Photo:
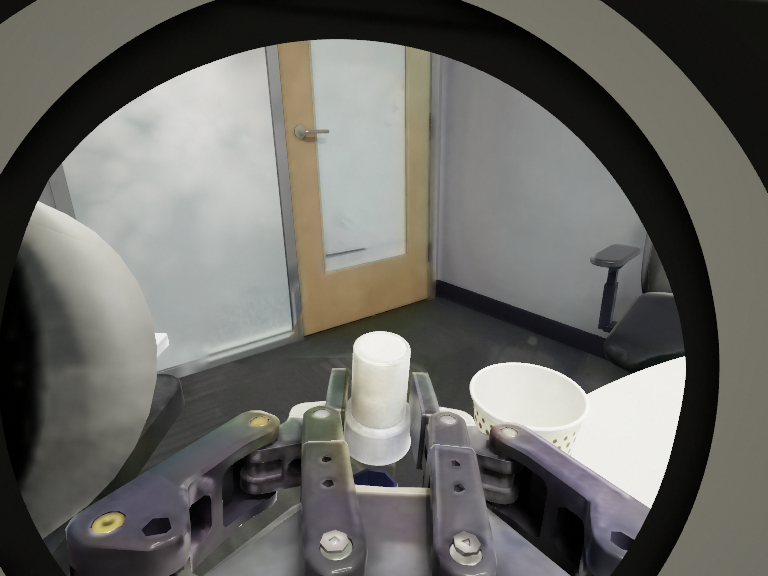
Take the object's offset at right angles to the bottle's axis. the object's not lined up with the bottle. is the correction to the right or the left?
to the left

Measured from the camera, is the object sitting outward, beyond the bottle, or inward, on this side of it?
Outward

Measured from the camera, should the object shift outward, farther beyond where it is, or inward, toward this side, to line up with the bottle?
Inward

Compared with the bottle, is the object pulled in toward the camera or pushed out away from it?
Pushed out

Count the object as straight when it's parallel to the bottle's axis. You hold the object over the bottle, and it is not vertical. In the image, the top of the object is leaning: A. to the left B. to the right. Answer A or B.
B

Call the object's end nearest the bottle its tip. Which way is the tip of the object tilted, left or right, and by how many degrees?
Left, 3.9 degrees

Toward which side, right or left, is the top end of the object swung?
right

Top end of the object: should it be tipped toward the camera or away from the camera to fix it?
away
